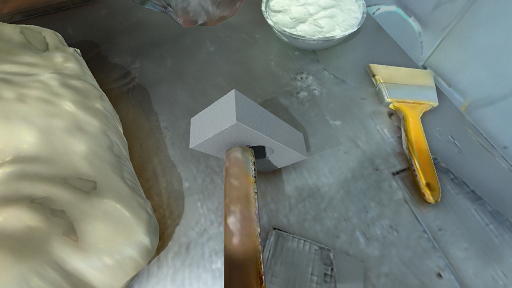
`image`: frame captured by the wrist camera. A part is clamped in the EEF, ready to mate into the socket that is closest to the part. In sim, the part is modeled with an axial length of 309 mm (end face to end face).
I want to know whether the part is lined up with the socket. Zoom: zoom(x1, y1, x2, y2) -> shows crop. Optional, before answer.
zoom(110, 88, 310, 288)
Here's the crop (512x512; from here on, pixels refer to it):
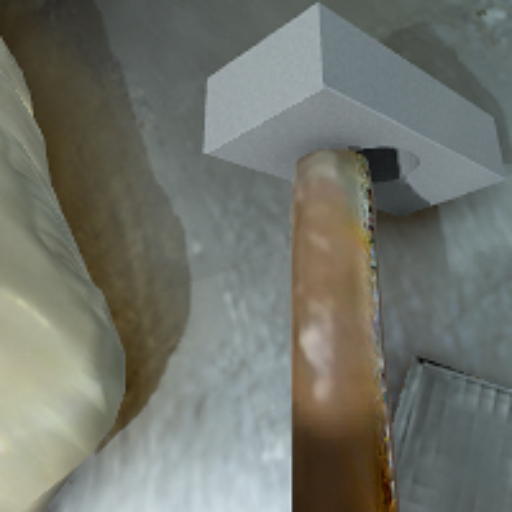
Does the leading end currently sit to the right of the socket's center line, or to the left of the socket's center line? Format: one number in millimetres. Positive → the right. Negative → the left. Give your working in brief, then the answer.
Leading end at x=331, y=160, socket at x=375, y=166
Gap along the axis ≈ 1.5 mm
Pushed straight in, it lands at x=330, y=156
Its miss has a component of 43.7 px to the left
Scale that way ≈ 2.81 px/mm
Offset = 43.7 / 2.81 = 15.6 mm
Answer: -15.6
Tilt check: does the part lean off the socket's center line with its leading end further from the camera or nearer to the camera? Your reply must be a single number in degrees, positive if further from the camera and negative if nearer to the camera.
1
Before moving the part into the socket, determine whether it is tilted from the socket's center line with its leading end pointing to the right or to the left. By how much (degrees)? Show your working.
Leading end at x=331, y=160
50 mm back along its center line: x=338, y=308
If it were straight, that would be at x=340, y=308
The difference has a component of 0.9 px to the left
At about 3.29 px/mm, that's 0.9 / 3.29 = 0.3 mm
Its back end leans asin(0.3 / 50) = 0° that way
Answer: 0°
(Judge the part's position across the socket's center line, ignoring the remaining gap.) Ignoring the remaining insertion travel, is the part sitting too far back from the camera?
No.
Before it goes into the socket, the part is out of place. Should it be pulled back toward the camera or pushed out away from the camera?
Pushed out
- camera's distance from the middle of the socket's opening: 20.5 cm
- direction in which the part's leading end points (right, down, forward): [-0.08, -0.88, 0.46]
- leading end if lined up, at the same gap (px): x=376, y=170
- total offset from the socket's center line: 19.6 mm
